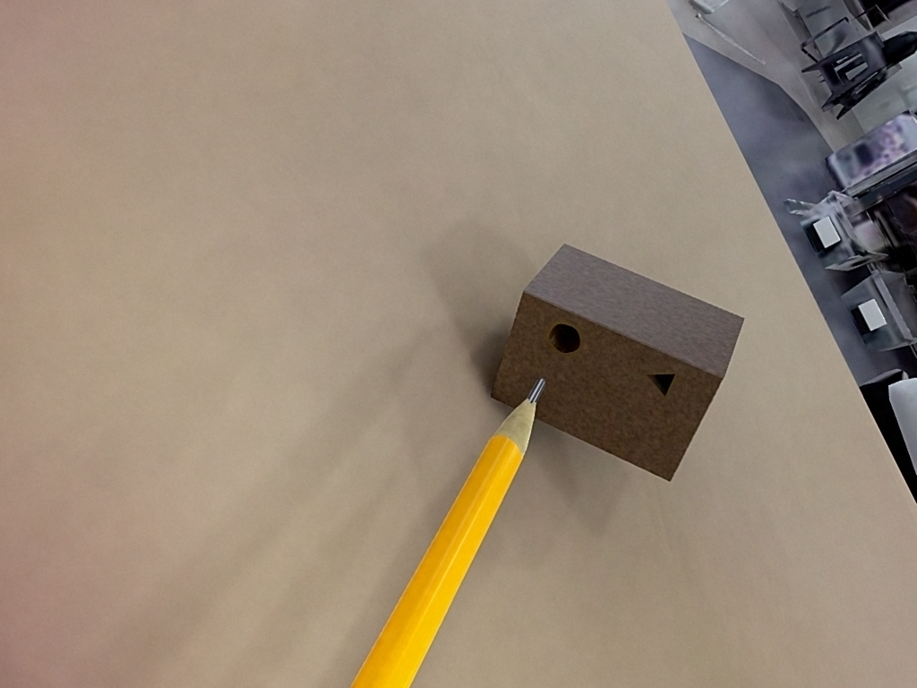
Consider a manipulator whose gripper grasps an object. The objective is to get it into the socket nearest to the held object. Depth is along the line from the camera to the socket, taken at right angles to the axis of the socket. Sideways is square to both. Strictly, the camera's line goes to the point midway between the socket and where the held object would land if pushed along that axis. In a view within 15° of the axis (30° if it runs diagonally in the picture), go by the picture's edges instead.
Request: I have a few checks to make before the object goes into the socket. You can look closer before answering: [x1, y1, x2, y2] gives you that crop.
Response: [470, 300, 650, 480]
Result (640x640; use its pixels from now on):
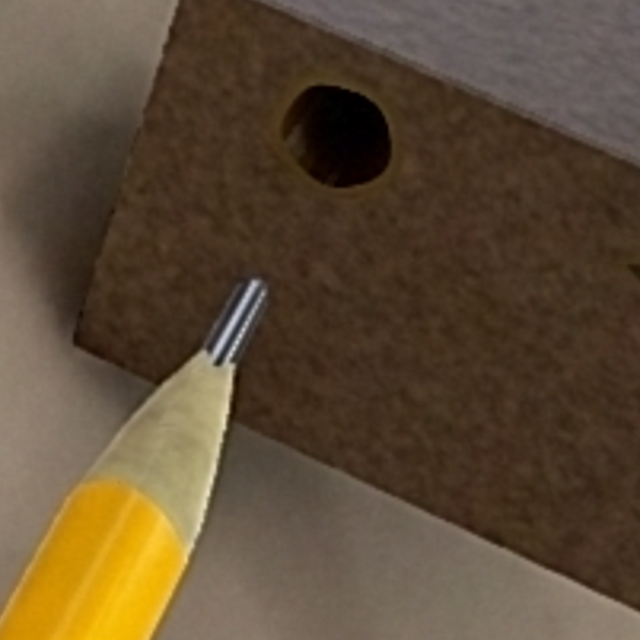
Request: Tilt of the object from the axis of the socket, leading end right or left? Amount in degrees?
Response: Left, 4 degrees
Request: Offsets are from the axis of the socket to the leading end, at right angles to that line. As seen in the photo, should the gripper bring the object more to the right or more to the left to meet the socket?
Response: It should bring it more to the left.
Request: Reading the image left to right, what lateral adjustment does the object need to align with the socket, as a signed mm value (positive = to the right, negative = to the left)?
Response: -1.2 mm
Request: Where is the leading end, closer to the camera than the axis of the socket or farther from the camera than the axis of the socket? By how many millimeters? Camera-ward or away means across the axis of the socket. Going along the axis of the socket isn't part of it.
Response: Farther, 1.1 mm
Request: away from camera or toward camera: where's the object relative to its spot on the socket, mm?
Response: away from camera, 1.1 mm
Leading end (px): [257, 283]
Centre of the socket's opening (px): [336, 136]
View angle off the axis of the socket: 33 degrees
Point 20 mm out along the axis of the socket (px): [228, 291]
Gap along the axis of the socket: 16.2 mm
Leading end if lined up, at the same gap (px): [250, 260]
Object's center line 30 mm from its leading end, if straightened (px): [61, 568]
